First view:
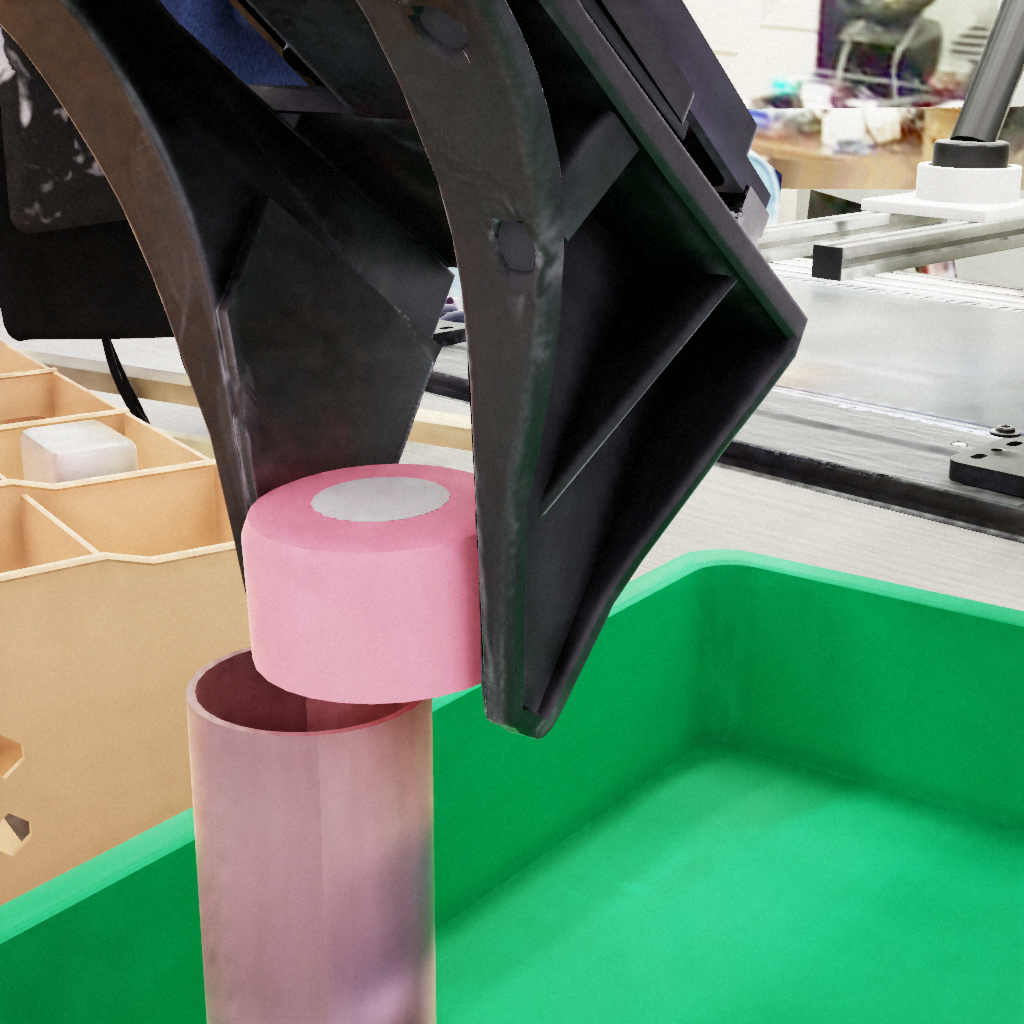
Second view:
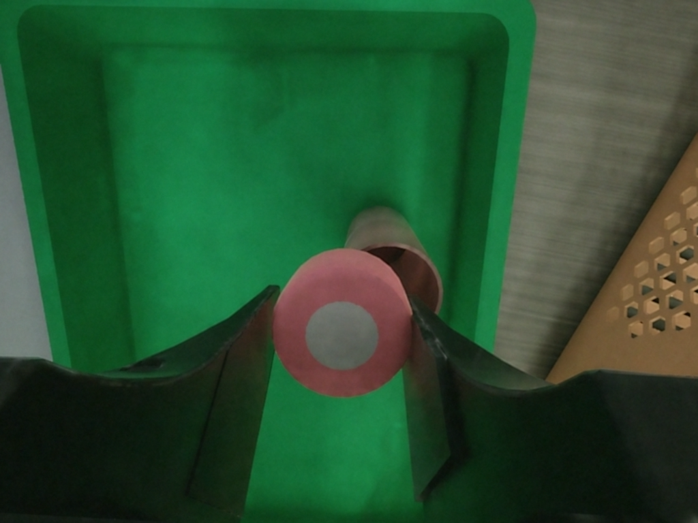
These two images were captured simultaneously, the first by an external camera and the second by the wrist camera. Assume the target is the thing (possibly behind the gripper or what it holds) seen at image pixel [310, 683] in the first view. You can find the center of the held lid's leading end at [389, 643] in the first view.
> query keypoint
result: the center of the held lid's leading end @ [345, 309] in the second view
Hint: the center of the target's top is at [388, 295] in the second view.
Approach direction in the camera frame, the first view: [0.00, 0.95, 0.30]
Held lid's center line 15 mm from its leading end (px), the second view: [343, 324]
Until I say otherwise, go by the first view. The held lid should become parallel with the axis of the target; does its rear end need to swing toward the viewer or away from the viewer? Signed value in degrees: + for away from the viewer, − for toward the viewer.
2
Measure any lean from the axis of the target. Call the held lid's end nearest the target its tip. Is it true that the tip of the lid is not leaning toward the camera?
Yes
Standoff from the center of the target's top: 10 mm
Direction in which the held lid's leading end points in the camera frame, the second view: [0.03, -0.21, 0.98]
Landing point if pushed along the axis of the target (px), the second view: [346, 299]
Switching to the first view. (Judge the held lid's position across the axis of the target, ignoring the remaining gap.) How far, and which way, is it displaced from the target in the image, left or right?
13 mm right
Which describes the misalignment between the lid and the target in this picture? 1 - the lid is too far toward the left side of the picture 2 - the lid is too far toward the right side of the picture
2
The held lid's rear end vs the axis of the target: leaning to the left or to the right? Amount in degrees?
2° left
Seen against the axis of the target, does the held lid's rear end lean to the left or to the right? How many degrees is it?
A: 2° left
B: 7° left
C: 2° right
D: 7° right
A
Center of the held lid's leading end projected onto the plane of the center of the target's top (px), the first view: [391, 701]
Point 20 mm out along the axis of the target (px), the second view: [391, 315]
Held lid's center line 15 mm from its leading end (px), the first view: [384, 557]
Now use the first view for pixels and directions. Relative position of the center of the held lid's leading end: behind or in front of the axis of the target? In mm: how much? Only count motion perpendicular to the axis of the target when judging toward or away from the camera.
9 mm in front
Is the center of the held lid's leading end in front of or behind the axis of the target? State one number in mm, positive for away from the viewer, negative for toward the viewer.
-9
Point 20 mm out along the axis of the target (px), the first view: [305, 572]
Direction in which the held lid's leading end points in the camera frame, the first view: [0.03, 0.94, 0.33]
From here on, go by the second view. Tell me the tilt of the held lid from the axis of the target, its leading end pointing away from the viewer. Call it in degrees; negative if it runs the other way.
3
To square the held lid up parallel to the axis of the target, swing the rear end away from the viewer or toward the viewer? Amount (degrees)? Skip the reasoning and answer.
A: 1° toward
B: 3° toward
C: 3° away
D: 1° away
C
